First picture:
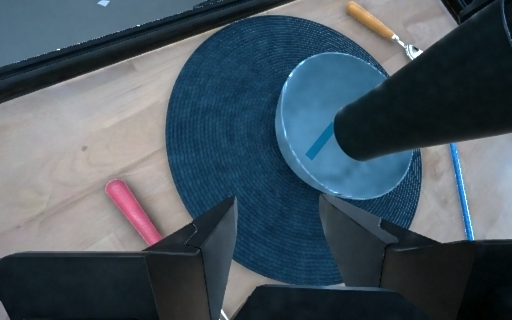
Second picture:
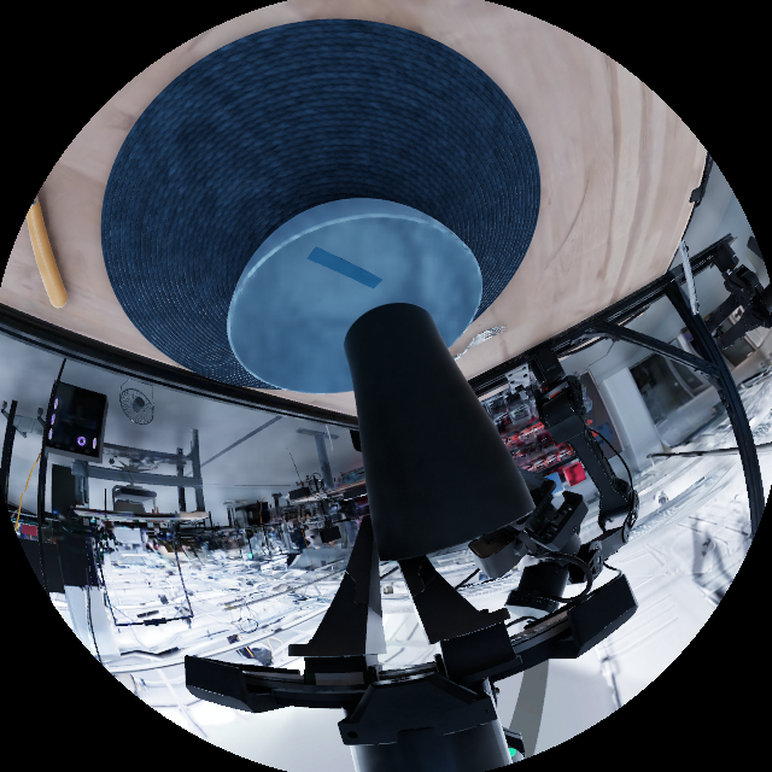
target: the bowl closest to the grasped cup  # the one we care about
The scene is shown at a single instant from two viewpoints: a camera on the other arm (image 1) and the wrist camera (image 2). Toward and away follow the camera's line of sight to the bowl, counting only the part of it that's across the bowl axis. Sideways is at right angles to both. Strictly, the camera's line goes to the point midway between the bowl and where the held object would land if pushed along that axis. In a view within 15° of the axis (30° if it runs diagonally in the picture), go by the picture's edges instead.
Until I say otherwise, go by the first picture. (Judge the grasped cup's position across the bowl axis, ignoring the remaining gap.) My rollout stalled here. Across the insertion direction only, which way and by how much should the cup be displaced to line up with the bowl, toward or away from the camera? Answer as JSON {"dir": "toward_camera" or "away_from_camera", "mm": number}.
{"dir": "away_from_camera", "mm": 11}

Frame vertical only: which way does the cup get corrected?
Toward the top

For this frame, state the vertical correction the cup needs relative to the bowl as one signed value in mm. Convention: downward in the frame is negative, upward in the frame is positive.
+13 mm

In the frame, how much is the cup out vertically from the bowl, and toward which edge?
13 mm, toward the bottom edge

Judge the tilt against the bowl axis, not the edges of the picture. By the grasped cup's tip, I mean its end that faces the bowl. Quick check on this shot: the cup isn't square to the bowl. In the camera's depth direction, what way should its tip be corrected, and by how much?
Away from the camera, 7°
